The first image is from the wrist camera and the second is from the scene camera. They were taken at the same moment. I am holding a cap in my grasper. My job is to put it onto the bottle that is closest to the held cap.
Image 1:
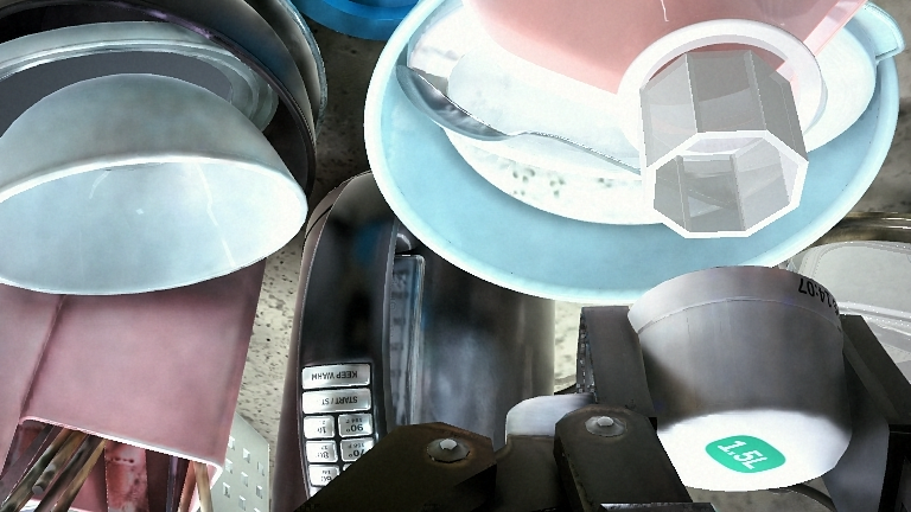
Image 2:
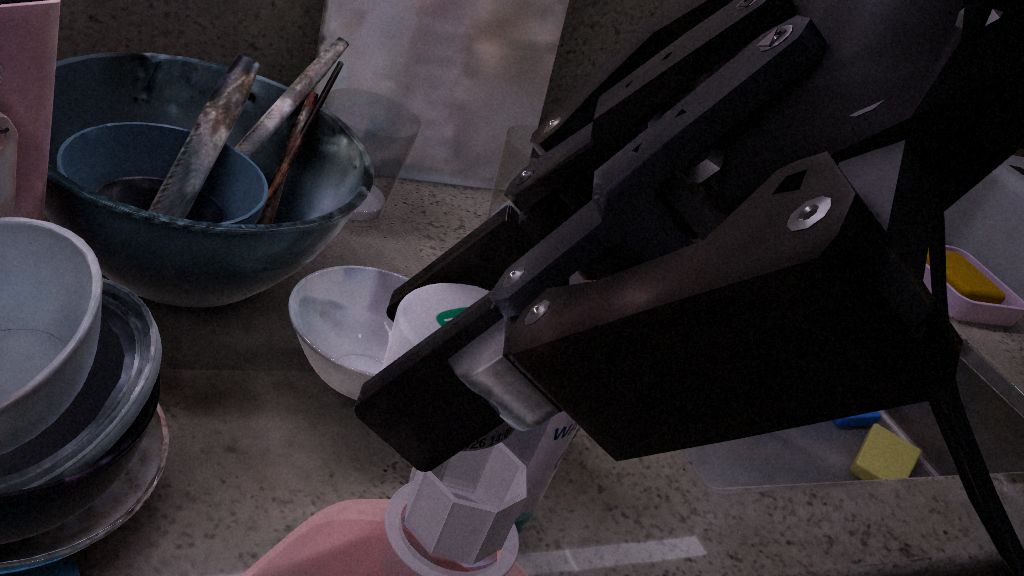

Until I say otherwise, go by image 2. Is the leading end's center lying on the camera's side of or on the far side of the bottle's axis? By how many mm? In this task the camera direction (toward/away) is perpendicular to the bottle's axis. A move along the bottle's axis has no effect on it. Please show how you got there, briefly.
Image 2: leading end at (449, 402), bottle at (476, 468)
Image 1: leading end at (730, 319), bottle at (723, 187)
Let g be the gap along the axis, d the offset away from image 2's camera, and s the offset to the right in image 2
s ≈ -11.3 mm
In image 2 it looks 10.5 mm out along the axis: 0.75 g + 0.66 d + 0.02 s = 10.5
In image 1 it looks 20.1 mm out along the axis: 0.74 g - 0.27 d - 0.62 s = 20.1
Solving: g = 16.7 mm, d = -2.7 mm
=> camera's side, 2.7 mm

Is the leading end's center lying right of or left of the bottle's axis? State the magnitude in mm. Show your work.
Leading end at (449, 402), bottle at (476, 468)
Gap along the axis ≈ 16.8 mm
Pushed straight on, it lands at (427, 456)
Its miss has a component of 49.8 px left
Scale that way ≈ 4.41 px/mm
Offset = 49.8 / 4.41 = 11.3 mm
=> left, 11.3 mm

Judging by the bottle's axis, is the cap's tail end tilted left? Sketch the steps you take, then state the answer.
Leading end at (449, 402)
10 mm back along its center line: (458, 366)
If it were straight, that would be at (463, 367)
The difference has a component of 4.9 px left
At about 4.73 px/mm, that's 4.9 / 4.73 = 1.0 mm
Its tail end leans asin(1.0 / 10) = 6° that way, so its leading end points right
=> yes
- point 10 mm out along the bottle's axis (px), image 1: (731, 236)
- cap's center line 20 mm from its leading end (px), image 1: (743, 441)
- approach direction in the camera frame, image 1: [0.05, -0.77, 0.64]
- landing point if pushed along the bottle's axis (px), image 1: (717, 236)

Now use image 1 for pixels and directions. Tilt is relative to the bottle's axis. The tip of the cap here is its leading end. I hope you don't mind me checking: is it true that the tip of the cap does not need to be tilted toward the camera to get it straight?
Yes

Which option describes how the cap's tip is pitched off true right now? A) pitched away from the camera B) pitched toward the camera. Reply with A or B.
B
